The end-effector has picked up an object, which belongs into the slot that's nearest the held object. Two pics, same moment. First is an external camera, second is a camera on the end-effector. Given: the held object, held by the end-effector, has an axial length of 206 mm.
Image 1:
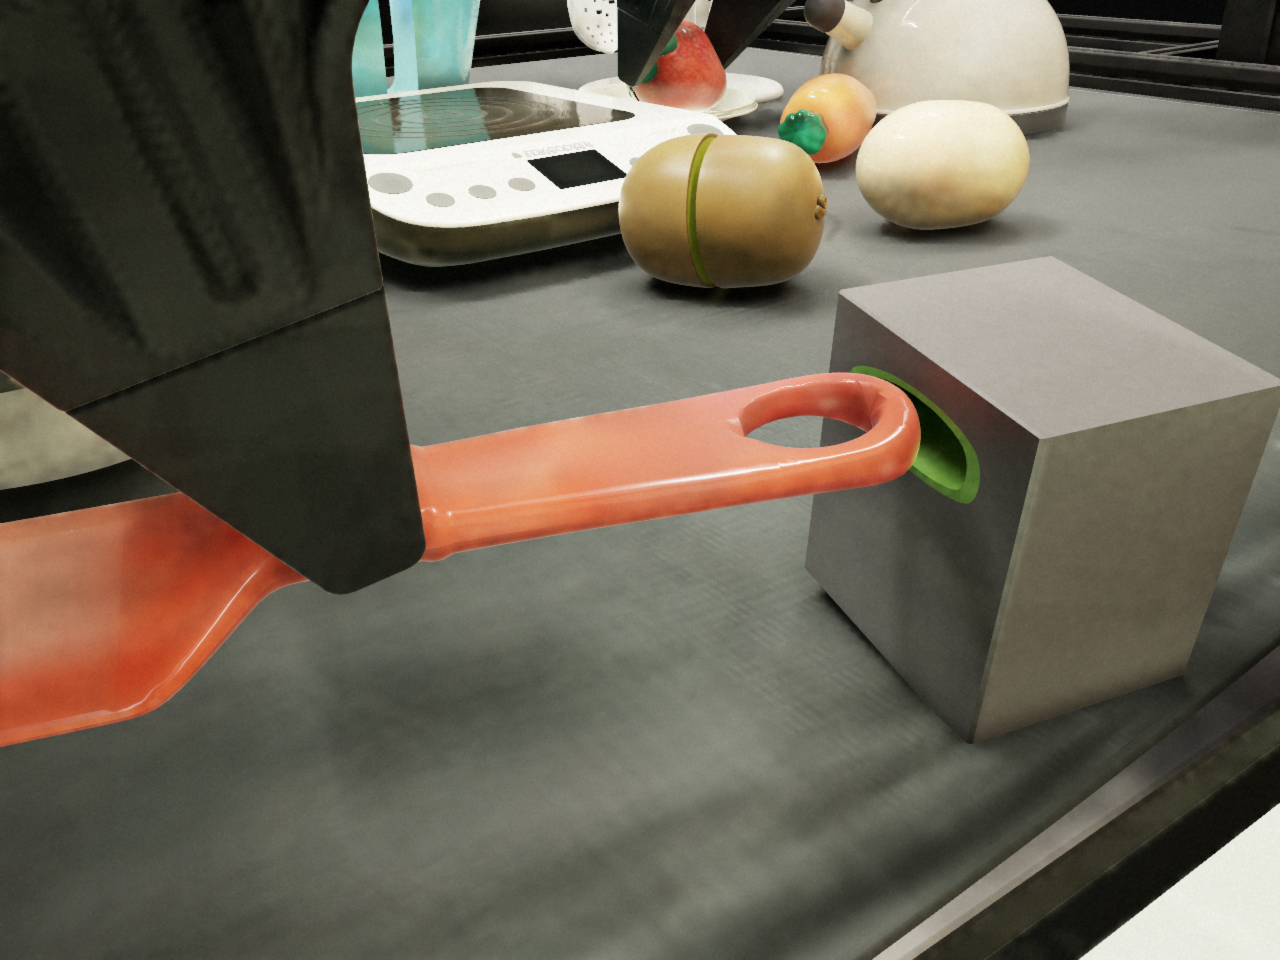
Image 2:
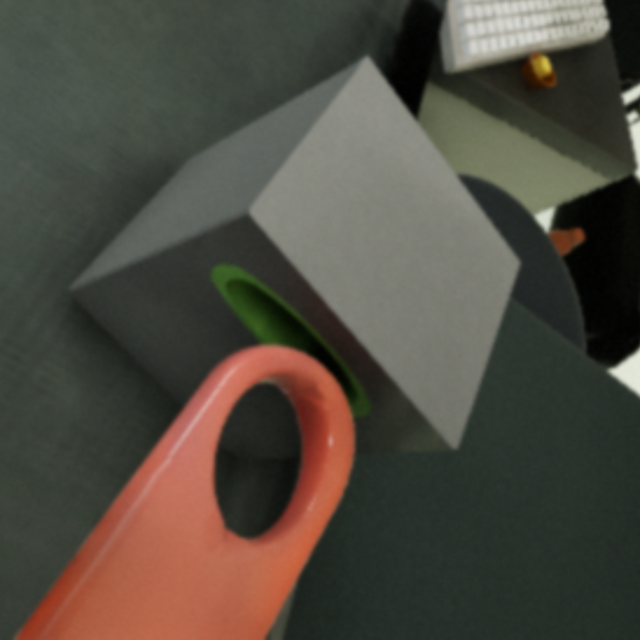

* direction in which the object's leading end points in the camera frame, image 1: [0.93, -0.18, 0.32]
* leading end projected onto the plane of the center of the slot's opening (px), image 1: (925, 408)
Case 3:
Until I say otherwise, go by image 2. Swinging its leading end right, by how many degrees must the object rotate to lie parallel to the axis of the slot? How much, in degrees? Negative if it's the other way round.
-1
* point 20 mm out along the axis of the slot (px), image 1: (782, 453)
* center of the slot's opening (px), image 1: (908, 426)
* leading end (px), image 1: (904, 412)
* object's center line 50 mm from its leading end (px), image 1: (549, 481)
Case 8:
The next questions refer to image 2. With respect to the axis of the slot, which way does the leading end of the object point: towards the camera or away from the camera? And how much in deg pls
0°
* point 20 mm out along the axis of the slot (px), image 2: (222, 465)
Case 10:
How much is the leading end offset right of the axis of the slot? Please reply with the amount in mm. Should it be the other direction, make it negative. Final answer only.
4.6
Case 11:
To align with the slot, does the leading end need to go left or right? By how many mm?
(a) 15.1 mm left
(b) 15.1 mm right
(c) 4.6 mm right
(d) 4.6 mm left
d
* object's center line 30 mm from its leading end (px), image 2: (194, 583)
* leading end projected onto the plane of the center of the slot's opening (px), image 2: (326, 353)
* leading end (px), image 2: (316, 371)
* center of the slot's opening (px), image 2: (293, 344)
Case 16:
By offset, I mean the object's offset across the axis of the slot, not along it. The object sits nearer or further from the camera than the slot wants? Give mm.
Nearer, 2.3 mm.
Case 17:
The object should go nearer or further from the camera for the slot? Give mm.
Further, 2.3 mm.
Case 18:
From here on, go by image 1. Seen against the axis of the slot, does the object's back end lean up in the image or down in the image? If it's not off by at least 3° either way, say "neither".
neither
